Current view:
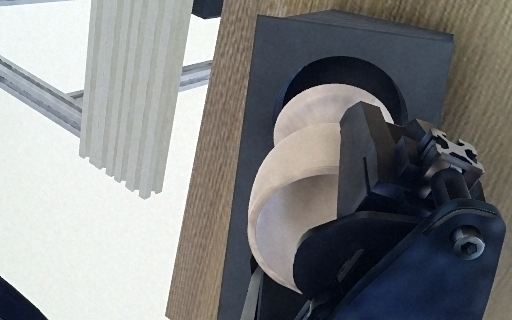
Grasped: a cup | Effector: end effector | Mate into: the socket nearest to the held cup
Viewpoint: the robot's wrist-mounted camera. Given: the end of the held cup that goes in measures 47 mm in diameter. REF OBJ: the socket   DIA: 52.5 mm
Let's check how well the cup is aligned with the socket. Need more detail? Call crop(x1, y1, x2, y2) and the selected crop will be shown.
crop(180, 0, 490, 310)
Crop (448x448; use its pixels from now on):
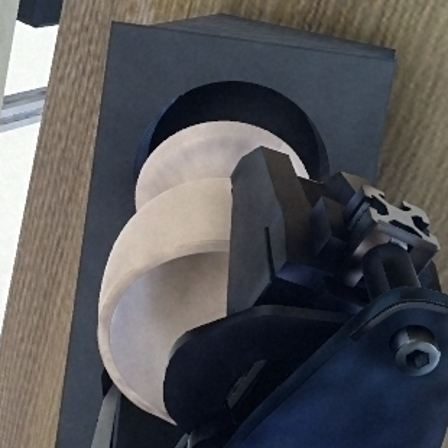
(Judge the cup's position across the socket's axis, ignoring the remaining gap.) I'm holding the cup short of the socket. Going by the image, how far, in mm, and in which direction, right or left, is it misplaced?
1 mm, left
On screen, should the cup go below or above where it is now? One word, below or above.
above
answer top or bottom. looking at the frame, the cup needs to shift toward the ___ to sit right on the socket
top
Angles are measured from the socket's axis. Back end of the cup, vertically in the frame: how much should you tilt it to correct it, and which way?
20.0°, up
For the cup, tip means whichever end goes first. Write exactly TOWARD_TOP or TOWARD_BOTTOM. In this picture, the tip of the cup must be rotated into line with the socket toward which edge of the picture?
TOWARD_BOTTOM
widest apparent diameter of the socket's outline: 197 px
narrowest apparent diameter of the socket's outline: 192 px
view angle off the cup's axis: 29.4°
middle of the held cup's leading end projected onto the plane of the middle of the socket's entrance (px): [224, 186]
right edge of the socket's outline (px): [330, 182]
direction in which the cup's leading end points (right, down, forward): [0.12, -0.52, 0.84]
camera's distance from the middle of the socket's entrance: 22.9 cm
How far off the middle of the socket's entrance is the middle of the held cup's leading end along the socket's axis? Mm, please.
Hard to tell from nearly end-on: about 3 to 27 mm. A side view would settle it.
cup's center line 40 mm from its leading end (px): [220, 293]
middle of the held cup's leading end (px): [222, 198]
